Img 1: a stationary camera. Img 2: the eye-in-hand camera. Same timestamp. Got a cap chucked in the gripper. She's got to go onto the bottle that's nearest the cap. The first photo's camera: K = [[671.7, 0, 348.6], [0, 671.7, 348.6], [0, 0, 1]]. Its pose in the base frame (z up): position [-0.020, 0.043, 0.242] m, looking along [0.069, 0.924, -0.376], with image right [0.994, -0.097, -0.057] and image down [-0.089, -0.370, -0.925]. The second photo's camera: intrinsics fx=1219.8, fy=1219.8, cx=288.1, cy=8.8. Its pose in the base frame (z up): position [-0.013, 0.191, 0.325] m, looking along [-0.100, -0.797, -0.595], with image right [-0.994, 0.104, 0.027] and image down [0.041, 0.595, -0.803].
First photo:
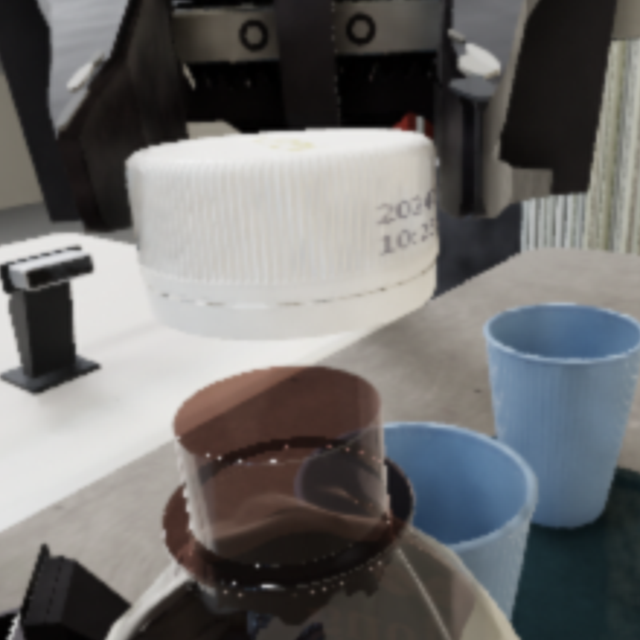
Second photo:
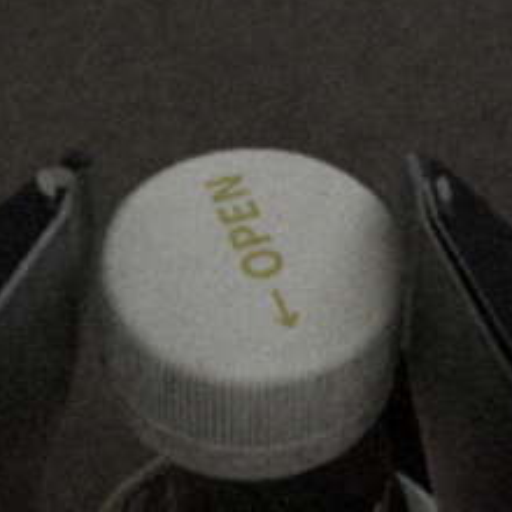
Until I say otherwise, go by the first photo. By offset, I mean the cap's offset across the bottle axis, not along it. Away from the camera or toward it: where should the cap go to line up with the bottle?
Away from it

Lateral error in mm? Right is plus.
3 mm

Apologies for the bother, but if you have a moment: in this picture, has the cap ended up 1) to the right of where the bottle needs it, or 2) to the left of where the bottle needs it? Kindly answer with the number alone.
1
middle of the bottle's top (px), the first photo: (277, 405)
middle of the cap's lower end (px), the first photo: (293, 290)
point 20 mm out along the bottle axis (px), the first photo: (259, 237)
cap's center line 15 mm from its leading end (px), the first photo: (281, 143)
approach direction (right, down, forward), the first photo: [0.06, 0.92, 0.38]
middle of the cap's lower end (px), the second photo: (250, 350)
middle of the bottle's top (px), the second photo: (280, 452)
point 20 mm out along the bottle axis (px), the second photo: (284, 333)
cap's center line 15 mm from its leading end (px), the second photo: (251, 250)
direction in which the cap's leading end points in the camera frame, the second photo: [-0.02, 0.80, 0.60]
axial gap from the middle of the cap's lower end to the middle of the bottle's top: 15 mm
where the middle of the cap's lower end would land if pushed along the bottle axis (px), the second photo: (249, 434)
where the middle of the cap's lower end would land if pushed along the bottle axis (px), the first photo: (305, 412)

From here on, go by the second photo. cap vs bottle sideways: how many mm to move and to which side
3 mm, right

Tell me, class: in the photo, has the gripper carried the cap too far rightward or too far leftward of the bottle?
It has carried it too far leftward.
